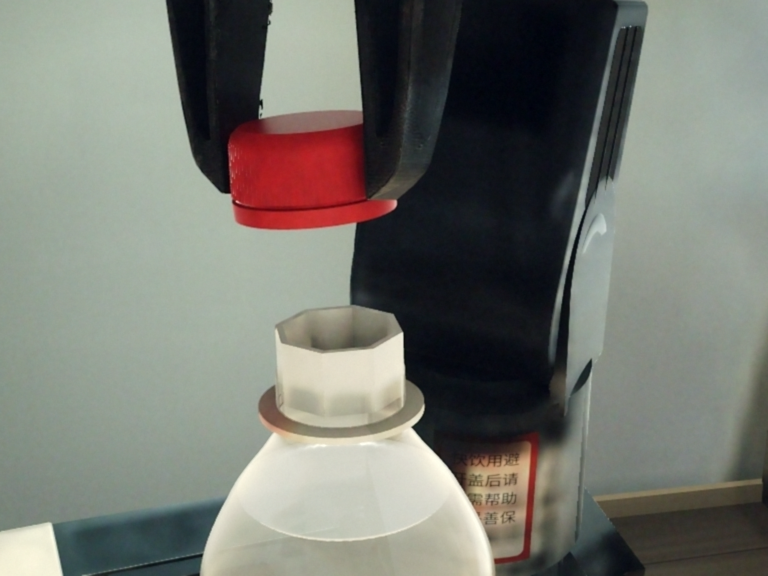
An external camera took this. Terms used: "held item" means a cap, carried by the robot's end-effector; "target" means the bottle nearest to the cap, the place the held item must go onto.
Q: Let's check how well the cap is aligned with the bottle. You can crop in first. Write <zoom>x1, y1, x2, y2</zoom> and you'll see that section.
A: <zoom>150, 90, 480, 420</zoom>
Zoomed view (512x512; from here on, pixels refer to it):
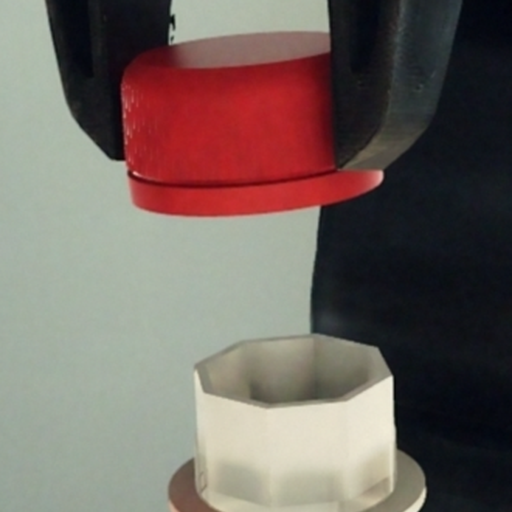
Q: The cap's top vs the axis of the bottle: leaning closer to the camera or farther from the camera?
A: Farther
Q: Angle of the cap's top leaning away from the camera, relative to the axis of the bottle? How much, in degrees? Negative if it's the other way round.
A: 6
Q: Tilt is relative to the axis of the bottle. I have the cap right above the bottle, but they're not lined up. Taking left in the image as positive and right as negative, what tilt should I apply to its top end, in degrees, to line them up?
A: -3°
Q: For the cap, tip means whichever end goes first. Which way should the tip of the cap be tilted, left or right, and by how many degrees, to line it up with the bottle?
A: Left, 3 degrees
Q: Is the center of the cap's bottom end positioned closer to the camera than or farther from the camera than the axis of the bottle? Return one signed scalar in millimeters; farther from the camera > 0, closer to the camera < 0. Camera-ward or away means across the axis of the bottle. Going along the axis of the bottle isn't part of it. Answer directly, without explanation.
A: -2.3
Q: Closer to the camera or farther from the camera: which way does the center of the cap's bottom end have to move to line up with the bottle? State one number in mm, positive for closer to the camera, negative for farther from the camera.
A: -2.3
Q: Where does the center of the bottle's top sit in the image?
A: (292, 369)
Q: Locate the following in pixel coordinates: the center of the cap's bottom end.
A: (257, 187)
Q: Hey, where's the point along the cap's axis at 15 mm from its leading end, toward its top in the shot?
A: (245, 65)
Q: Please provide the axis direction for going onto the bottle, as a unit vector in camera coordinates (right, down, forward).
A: [0.03, 0.93, 0.36]
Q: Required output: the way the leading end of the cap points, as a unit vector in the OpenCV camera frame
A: [0.08, 0.96, 0.26]
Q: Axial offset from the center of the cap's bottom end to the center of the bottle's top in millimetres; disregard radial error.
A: 25.1 mm
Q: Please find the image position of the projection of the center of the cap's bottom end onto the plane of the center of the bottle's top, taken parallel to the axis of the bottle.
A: (265, 377)
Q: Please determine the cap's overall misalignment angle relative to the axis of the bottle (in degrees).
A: 7°
